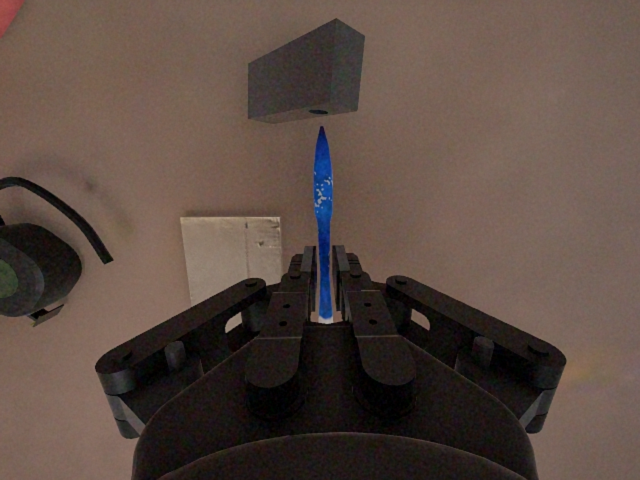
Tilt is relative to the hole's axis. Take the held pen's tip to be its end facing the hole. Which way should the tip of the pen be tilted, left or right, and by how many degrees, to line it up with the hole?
Right, 5 degrees

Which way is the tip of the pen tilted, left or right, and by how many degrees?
Left, 5 degrees

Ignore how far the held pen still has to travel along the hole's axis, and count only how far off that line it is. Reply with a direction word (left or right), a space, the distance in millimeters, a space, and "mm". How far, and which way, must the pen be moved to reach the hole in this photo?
left 2.3 mm

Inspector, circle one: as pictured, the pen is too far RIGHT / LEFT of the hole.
Right
